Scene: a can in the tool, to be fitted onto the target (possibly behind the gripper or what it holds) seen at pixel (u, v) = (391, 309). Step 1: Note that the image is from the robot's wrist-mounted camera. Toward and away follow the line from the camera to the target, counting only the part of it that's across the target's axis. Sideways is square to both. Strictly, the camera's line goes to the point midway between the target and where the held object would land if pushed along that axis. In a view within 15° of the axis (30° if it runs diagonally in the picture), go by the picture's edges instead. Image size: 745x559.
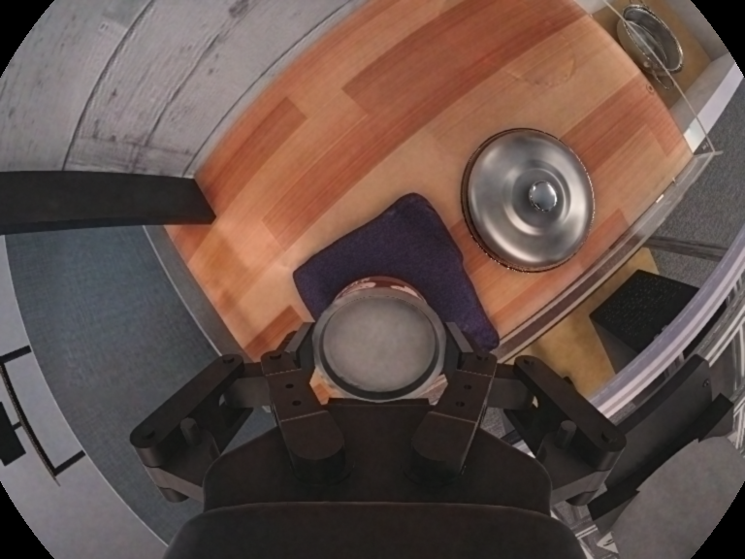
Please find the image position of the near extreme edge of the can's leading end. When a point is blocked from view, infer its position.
[404, 281]

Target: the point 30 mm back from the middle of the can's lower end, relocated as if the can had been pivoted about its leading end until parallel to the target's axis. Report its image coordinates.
[367, 347]

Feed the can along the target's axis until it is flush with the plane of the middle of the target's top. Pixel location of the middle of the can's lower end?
[382, 321]

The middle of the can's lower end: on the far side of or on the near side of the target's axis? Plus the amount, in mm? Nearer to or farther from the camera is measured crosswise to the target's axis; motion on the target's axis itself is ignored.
Far side, 9.7 mm

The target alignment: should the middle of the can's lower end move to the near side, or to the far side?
Near side

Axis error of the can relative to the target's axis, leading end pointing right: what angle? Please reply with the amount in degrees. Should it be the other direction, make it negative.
-12

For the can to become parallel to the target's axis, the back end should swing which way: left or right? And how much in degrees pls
Left, 12°

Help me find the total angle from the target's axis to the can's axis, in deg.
12°
